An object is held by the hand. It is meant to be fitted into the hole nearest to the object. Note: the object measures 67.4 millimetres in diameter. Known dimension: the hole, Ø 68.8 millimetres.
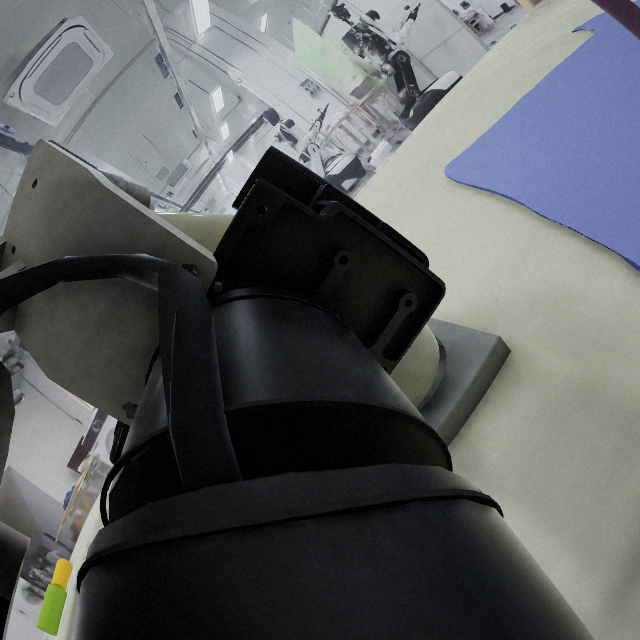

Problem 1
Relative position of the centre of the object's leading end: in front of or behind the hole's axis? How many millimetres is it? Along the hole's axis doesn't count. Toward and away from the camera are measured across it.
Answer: In front, 13.3 mm
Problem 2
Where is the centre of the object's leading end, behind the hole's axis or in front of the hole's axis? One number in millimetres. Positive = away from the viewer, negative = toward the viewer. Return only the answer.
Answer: -13.3
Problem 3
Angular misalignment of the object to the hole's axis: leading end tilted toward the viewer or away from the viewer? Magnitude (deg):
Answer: Toward, 5.5°
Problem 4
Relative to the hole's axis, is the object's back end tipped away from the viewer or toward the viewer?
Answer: Away
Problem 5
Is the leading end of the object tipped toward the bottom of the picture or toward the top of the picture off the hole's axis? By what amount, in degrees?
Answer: Up, 8.8°
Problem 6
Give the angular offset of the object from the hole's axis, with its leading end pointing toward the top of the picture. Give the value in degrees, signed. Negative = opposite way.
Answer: 8.8
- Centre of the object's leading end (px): (405, 374)
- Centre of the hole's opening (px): (403, 376)
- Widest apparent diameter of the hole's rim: 102 px
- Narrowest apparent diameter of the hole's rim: 61 px
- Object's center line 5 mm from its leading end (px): (399, 371)
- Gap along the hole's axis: 9.9 mm
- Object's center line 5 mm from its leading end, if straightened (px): (400, 371)
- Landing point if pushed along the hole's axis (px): (414, 382)
